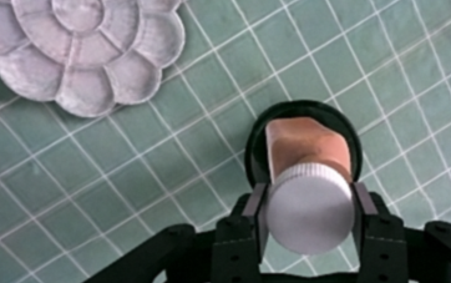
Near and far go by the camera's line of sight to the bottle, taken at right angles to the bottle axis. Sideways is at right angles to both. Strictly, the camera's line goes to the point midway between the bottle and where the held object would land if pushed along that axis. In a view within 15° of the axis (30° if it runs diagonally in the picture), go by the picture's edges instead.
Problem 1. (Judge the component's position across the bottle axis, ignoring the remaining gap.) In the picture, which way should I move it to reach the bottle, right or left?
right
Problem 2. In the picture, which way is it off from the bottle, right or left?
left
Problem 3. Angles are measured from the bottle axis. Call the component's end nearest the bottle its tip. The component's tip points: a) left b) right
b
